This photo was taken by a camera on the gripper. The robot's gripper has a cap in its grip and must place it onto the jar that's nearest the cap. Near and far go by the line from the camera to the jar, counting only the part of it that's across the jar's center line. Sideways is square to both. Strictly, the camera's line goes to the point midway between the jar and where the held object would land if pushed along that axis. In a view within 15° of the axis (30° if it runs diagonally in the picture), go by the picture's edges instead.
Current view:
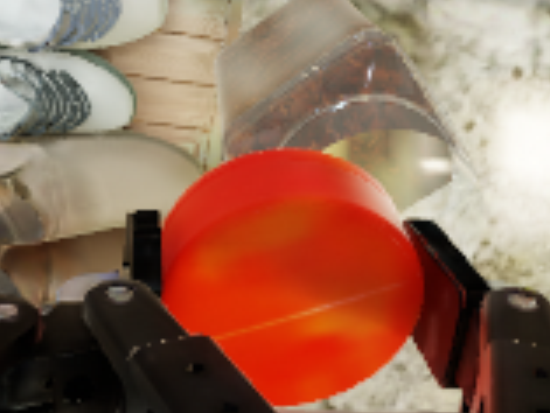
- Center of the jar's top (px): (379, 227)
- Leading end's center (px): (278, 255)
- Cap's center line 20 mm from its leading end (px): (291, 309)
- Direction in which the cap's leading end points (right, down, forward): [-0.05, -0.54, 0.84]
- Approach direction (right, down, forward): [-0.02, -0.47, 0.88]
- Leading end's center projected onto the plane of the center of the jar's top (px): (274, 237)
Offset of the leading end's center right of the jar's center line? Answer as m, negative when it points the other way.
-0.024
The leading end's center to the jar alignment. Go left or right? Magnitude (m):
Right, 0.024 m
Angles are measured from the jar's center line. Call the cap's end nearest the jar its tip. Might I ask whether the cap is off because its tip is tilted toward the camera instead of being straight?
Yes
